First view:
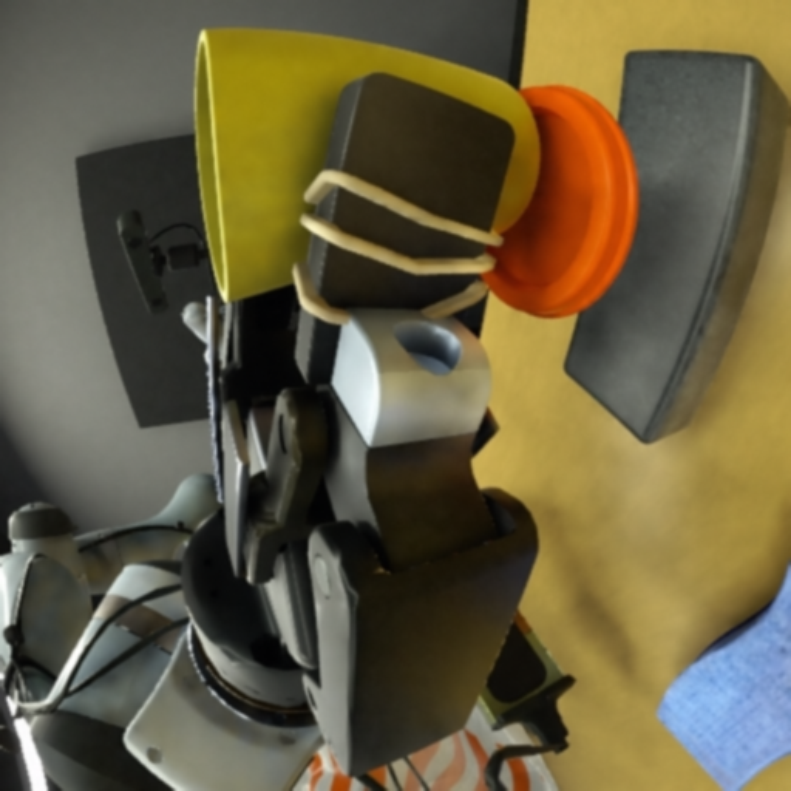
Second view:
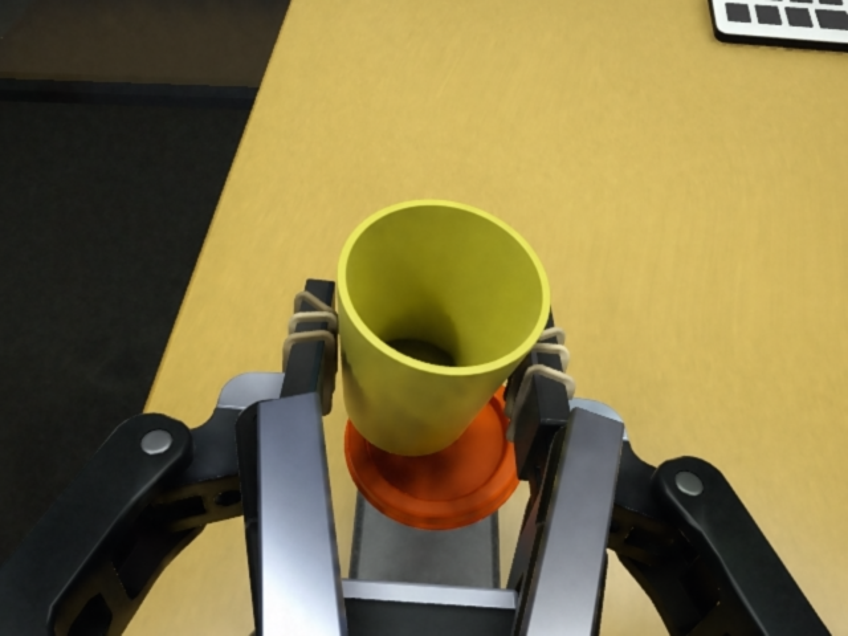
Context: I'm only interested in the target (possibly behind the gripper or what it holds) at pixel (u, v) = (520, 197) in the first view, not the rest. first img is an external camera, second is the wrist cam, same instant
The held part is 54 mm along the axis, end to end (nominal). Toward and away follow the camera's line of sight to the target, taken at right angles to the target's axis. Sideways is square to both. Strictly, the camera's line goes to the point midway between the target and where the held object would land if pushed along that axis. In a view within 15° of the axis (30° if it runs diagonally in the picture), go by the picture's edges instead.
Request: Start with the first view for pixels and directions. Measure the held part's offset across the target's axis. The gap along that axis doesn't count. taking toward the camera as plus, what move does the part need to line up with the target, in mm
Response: +7.7 mm
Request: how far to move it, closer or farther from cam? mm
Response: closer, 7.7 mm
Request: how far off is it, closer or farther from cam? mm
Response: farther, 7.7 mm
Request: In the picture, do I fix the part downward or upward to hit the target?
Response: Fix it downward in the picture.
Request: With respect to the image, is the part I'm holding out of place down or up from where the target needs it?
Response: up
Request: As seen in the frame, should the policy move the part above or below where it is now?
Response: Below
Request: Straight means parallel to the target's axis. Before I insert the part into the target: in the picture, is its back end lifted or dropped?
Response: Dropped
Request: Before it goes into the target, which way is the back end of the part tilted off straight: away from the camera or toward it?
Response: The back end is tilted 10° toward the camera.
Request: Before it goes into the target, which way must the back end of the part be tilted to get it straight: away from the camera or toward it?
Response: The back end must be tilted 10° away from the camera.
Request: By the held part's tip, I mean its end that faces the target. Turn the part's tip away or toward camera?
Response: toward
